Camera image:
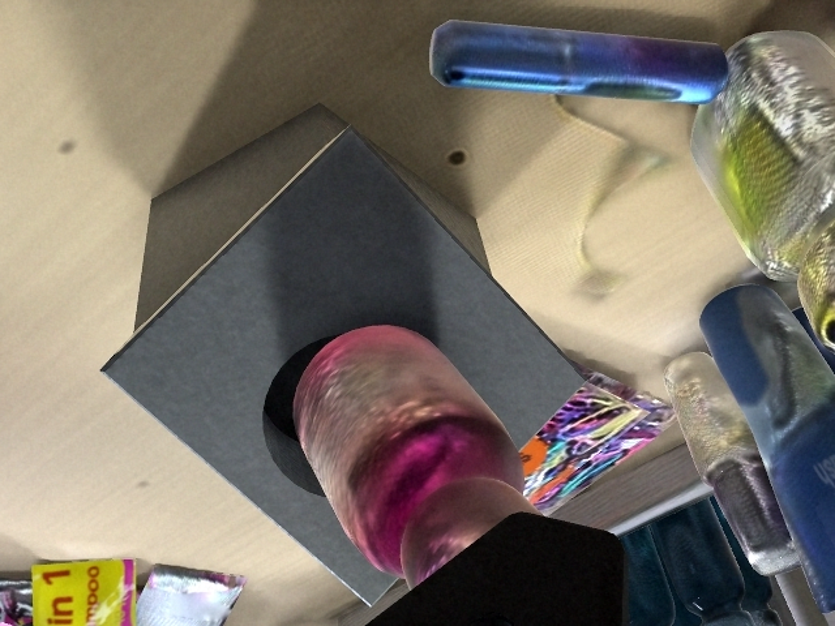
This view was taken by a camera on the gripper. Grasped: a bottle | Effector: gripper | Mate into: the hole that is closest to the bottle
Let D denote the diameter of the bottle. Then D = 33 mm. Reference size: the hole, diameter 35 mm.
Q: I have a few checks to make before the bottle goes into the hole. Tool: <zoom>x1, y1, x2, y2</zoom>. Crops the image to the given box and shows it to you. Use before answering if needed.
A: <zoom>140, 190, 520, 570</zoom>
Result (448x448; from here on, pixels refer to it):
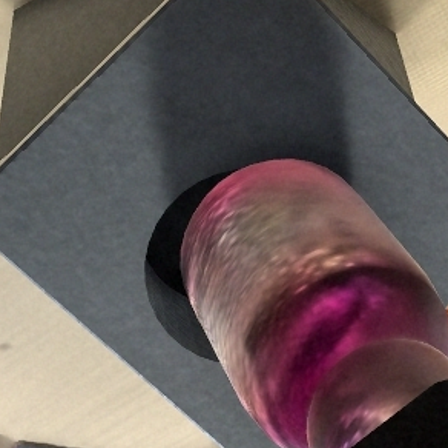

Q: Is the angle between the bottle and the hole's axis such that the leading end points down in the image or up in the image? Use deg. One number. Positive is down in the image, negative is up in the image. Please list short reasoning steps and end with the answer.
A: Leading end at (270, 241)
30 mm back along its center line: (328, 327)
If it were straight, that would be at (304, 287)
The difference has a component of 43.6 px down in the image
At about 6.84 px/mm, that's 43.6 / 6.84 = 6.4 mm
Its back end leans asin(6.4 / 30) = 12° that way, so its leading end points up in the image
So: -12

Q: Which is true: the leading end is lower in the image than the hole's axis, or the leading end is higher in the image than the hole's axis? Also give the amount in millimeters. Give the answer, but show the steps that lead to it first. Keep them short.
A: Leading end at (270, 241), hole at (245, 267)
Gap along the axis ≈ 3.5 mm
Pushed straight in, it lands at (267, 236)
Its miss has a component of 30.0 px up in the image
Scale that way ≈ 5.57 px/mm
Offset = 30.0 / 5.57 = 5.4 mm
So: Higher, 5.4 mm

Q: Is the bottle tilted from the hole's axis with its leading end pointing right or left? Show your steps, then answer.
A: Leading end at (270, 241)
30 mm back along its center line: (328, 327)
If it were straight, that would be at (304, 287)
The difference has a component of 24.7 px right
At about 6.88 px/mm, that's 24.7 / 6.88 = 3.6 mm
Its back end leans asin(3.6 / 30) = 7° that way, so its leading end points left
So: Left

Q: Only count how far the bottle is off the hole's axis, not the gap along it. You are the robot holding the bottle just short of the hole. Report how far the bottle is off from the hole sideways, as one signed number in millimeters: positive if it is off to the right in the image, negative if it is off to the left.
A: +3.8 mm

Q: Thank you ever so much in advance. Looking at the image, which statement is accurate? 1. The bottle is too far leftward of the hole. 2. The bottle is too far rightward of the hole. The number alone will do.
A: 2

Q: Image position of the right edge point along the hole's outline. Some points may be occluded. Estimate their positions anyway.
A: (342, 262)

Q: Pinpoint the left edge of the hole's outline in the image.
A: (144, 273)

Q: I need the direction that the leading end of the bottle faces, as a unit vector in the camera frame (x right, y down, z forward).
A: [-0.33, -0.32, 0.89]

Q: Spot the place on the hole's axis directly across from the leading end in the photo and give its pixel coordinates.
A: (248, 272)
